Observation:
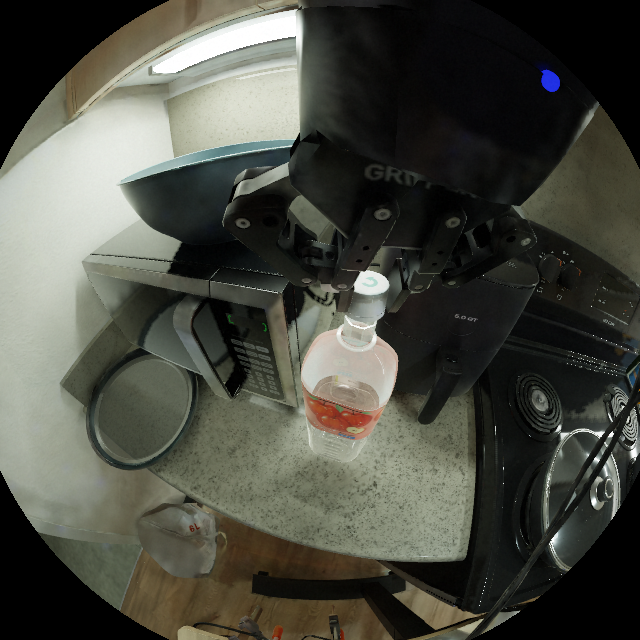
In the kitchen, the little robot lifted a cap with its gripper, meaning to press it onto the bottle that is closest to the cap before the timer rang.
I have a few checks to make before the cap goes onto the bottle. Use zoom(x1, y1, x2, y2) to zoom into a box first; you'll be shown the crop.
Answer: zoom(300, 260, 400, 360)
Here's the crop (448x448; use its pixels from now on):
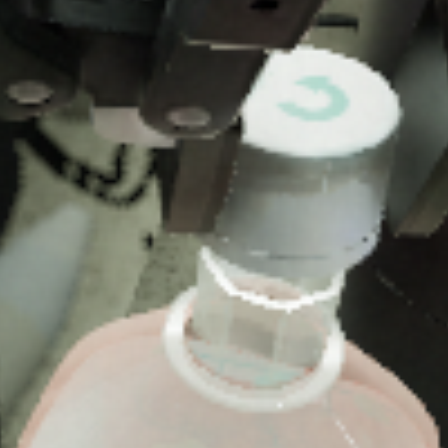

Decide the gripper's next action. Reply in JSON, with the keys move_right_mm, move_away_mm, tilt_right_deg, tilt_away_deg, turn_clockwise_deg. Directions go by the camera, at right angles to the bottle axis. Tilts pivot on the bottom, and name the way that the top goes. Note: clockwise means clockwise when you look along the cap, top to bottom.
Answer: {"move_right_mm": 0.1, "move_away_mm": 0.3, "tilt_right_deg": 1, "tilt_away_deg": -1, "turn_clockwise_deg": 0}

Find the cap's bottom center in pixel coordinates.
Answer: [283, 214]

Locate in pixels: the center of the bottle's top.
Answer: [276, 255]

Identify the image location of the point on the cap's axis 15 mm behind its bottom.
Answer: [294, 139]

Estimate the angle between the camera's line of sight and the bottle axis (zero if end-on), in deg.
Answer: 47

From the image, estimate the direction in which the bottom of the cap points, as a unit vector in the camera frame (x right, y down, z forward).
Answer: [0.00, 0.72, 0.69]

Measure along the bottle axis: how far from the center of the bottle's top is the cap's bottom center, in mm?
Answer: 9.2 mm

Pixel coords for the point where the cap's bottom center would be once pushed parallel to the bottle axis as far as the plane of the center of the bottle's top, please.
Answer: [276, 256]

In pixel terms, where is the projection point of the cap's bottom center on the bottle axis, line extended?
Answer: [284, 213]
